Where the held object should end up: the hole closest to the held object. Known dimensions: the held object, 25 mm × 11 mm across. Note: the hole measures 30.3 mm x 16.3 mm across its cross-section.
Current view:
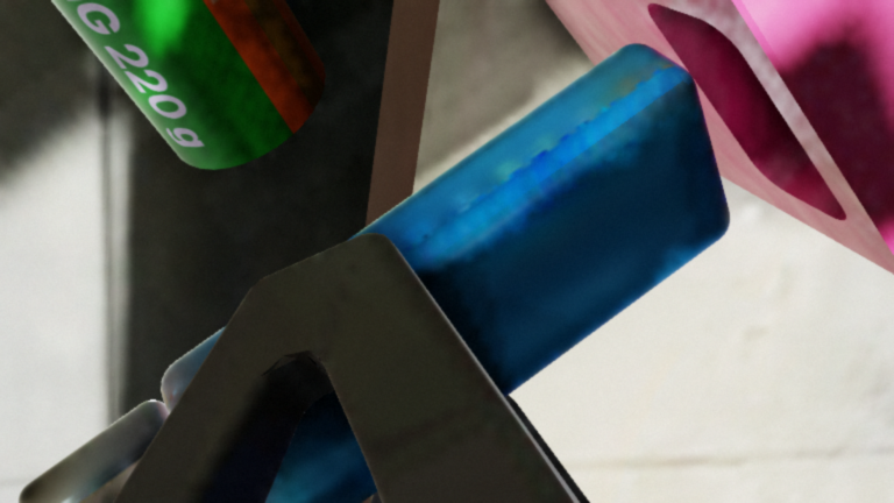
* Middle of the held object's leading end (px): (692, 133)
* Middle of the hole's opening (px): (747, 114)
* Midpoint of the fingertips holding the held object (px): (394, 346)
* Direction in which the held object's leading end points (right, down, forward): [0.81, -0.58, 0.10]
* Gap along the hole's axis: 5 mm
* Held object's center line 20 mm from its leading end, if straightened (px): (557, 263)
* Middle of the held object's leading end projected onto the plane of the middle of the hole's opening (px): (729, 97)
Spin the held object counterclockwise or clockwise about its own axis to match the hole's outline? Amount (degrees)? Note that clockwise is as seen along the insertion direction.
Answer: 13 degrees counterclockwise
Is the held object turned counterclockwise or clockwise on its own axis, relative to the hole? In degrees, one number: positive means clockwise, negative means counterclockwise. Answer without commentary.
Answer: 13
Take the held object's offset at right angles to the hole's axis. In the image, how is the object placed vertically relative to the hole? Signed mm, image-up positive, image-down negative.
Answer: +3 mm
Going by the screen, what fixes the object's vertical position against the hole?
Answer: Bring it lower
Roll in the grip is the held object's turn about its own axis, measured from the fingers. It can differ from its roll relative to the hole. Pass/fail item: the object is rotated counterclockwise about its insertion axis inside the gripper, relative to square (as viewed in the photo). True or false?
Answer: False
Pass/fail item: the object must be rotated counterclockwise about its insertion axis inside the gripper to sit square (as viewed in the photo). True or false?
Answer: True
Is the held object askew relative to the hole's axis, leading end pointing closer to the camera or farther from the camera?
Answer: Farther
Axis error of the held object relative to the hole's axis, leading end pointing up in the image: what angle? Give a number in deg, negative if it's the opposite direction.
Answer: -8
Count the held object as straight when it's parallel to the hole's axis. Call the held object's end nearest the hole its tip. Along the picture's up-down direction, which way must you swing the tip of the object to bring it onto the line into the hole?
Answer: Upward
